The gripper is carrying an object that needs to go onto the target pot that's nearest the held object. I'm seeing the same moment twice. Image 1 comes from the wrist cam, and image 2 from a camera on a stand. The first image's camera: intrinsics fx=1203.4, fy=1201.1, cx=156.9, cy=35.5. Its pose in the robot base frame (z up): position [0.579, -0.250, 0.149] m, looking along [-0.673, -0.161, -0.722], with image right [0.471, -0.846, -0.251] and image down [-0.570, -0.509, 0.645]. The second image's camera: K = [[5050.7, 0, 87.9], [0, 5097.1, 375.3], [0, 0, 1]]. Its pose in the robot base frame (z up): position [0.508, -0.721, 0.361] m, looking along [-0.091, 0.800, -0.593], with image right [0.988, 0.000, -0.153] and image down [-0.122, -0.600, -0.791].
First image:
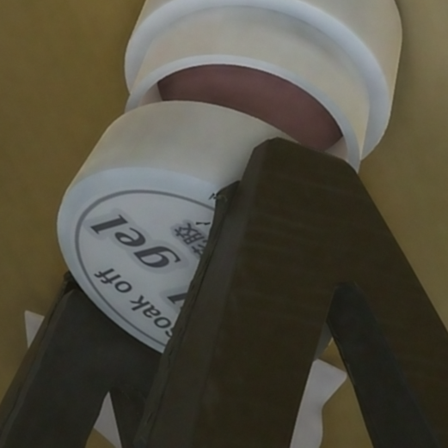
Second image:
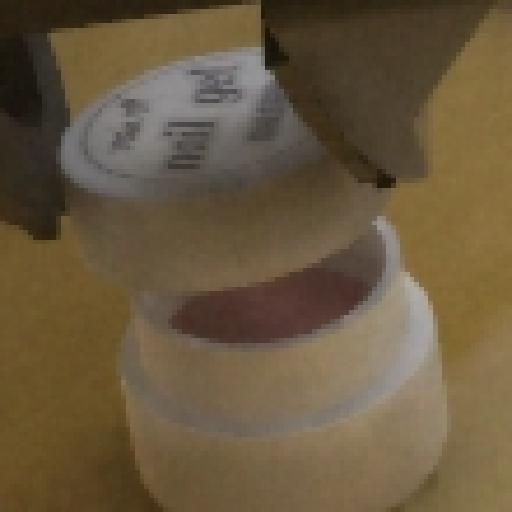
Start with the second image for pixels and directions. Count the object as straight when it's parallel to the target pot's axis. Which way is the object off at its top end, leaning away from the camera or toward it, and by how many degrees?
Away from the camera, 9°
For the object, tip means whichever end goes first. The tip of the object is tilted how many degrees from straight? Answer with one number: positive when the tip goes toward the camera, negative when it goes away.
+9°
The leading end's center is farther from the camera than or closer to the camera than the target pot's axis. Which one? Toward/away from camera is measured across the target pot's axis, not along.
Closer
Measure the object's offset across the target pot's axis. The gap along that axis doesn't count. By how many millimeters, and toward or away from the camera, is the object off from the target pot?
1.2 mm toward the camera.
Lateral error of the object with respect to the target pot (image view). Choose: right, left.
Left
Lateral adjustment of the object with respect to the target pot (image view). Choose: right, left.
Right
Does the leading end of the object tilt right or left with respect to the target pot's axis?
Right
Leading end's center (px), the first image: (225, 210)
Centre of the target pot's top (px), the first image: (239, 144)
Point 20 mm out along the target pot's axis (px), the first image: (201, 276)
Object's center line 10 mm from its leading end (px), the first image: (193, 273)
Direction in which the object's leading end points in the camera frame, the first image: [0.40, -0.60, 0.69]
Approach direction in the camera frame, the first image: [0.25, -0.65, 0.72]
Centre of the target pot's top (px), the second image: (264, 268)
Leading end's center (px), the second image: (234, 214)
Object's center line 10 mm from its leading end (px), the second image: (215, 128)
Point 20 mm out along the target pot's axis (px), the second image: (238, 110)
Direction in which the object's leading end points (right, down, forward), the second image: [0.21, 0.86, 0.46]
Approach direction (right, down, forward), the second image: [0.15, 0.79, 0.59]
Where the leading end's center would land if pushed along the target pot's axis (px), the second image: (245, 278)
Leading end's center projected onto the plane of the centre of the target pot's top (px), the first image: (240, 159)
